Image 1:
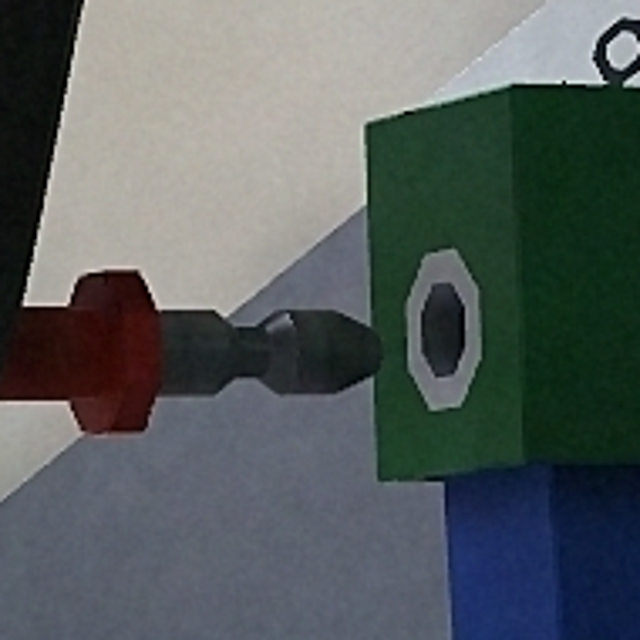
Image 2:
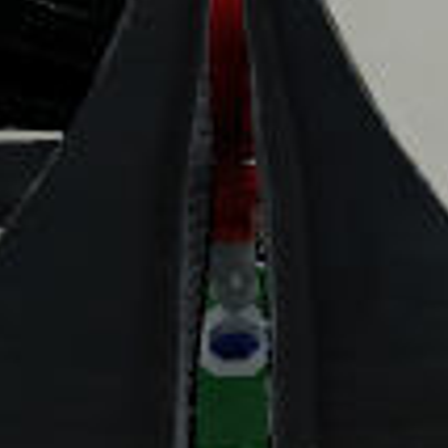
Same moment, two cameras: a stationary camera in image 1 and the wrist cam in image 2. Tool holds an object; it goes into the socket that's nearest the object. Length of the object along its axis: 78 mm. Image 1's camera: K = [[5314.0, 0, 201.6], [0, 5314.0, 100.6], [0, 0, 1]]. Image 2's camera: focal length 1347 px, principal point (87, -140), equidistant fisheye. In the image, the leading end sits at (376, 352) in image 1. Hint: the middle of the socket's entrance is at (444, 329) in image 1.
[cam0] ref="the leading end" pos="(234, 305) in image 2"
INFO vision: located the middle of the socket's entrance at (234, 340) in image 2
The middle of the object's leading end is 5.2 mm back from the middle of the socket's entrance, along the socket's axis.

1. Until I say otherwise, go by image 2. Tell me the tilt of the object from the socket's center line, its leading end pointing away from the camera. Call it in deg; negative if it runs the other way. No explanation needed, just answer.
0
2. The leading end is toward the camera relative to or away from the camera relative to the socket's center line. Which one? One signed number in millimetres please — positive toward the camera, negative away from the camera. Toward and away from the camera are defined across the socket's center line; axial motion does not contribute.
-1.6
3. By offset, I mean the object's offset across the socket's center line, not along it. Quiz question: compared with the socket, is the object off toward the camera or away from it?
Away from it
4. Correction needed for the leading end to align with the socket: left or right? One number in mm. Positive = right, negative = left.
-0.3
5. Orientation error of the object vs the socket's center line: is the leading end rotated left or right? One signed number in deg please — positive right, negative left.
-1
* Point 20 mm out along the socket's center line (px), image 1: (183, 327)
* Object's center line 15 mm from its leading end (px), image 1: (178, 352)
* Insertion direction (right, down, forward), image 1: [0.91, 0.03, 0.42]
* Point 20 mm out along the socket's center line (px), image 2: (228, 240)
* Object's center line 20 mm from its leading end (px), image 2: (231, 198)
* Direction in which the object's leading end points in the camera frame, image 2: [0.09, 0.82, 0.56]
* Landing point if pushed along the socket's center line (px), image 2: (235, 329)
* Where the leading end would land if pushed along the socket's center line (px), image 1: (443, 352)
